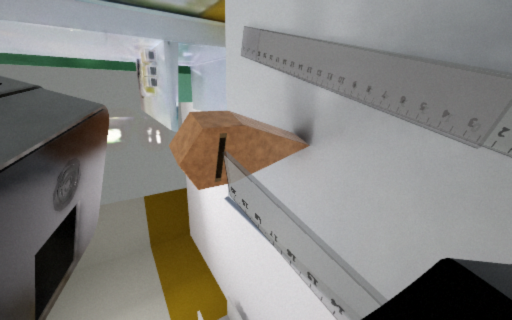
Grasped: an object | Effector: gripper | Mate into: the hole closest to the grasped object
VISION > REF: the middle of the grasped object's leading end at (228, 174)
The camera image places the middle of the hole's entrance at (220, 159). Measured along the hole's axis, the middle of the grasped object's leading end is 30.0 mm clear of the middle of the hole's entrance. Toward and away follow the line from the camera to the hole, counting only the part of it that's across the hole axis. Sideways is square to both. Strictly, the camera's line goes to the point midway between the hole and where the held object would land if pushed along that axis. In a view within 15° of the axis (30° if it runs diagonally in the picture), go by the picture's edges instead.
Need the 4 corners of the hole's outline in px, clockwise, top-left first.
(219, 138), (225, 137), (220, 177), (215, 178)
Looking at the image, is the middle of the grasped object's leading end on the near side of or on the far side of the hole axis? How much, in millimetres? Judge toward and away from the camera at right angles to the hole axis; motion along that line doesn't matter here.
Near side, 16 mm
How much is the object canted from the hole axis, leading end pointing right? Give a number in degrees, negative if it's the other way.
-6
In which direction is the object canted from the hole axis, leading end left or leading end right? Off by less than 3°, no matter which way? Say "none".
Left
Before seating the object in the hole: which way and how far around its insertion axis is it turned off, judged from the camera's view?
counterclockwise 14°
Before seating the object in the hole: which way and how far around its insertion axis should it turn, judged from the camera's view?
clockwise 14°
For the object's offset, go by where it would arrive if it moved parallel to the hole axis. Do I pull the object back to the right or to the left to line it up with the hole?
right
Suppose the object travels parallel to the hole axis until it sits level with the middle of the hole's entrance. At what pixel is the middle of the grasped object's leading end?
(205, 143)
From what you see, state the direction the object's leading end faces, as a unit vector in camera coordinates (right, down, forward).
[-0.58, -0.48, 0.66]
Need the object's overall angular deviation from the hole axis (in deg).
6°
